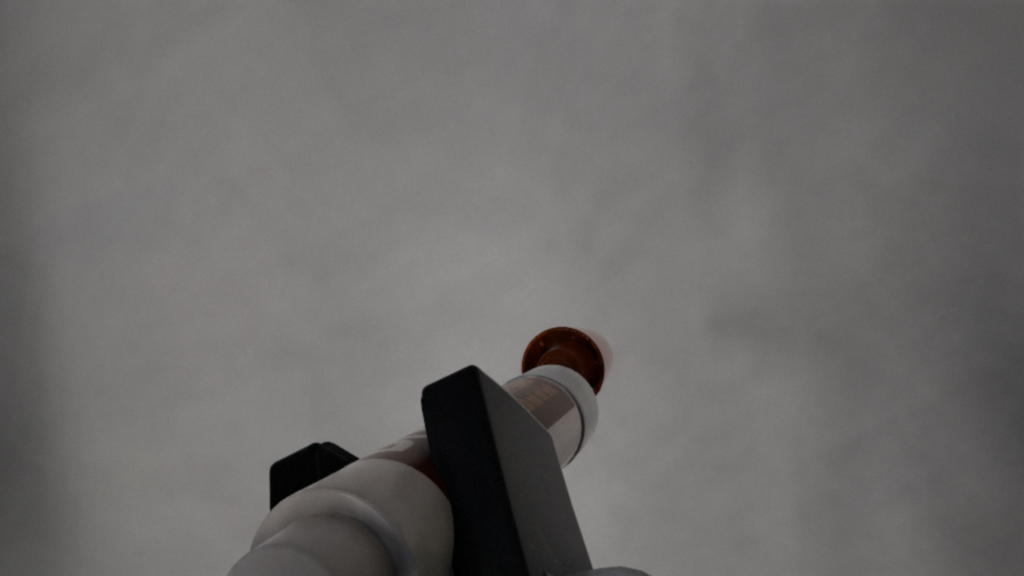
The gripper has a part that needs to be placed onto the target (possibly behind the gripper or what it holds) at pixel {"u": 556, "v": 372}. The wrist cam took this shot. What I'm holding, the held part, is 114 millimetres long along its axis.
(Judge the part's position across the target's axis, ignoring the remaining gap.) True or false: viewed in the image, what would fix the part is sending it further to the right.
False
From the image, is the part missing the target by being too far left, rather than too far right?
No
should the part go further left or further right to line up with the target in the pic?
further left
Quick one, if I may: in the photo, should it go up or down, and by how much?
Up, 6 mm
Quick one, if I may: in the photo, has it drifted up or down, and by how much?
Down, 6 mm
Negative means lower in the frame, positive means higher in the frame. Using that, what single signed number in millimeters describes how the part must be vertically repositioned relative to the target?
+6 mm
